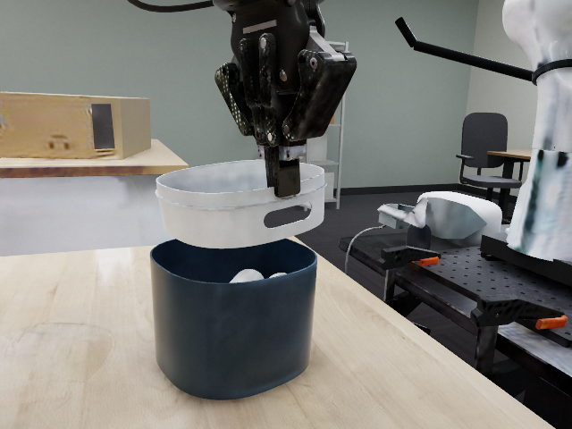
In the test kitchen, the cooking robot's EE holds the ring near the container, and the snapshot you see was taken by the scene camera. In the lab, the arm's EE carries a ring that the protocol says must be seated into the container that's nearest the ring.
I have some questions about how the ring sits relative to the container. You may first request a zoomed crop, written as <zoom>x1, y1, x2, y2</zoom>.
<zoom>100, 70, 430, 400</zoom>
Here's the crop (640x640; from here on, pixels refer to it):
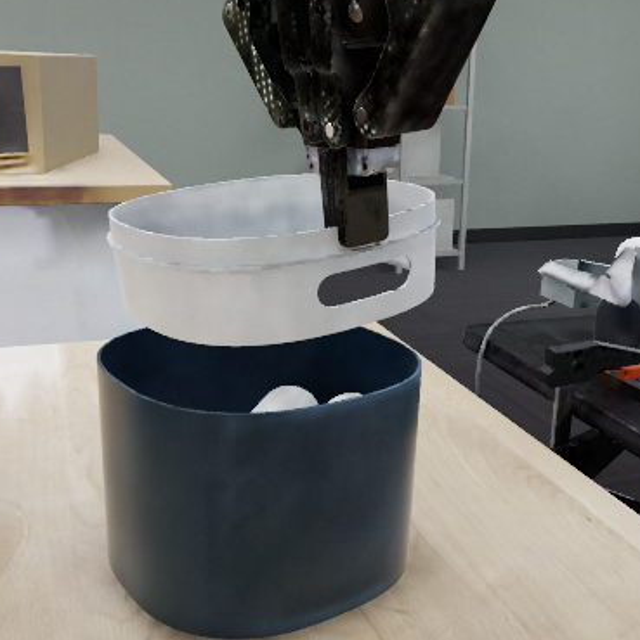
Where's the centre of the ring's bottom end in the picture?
[279, 292]
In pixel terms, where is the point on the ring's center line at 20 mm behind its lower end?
[275, 248]
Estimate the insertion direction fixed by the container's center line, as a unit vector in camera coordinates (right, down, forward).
[-0.03, 0.97, 0.23]
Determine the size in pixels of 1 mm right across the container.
2.3
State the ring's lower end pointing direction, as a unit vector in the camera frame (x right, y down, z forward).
[0.05, 0.96, 0.28]
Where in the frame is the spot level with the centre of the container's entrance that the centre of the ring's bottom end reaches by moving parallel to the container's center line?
[278, 352]
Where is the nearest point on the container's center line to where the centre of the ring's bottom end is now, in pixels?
[260, 294]
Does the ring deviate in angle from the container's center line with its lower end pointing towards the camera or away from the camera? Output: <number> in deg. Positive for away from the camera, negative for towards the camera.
+3
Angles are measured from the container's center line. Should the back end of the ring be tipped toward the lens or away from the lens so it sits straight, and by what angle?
Away from the lens, 3°
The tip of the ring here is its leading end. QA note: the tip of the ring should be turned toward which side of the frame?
Left
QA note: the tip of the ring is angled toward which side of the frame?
Right
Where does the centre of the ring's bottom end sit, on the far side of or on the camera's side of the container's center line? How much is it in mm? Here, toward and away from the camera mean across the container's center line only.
Hard to tell from this view: probably between 5 mm to the camera's side and 6 mm to the far side. A closer look or another angle would help.
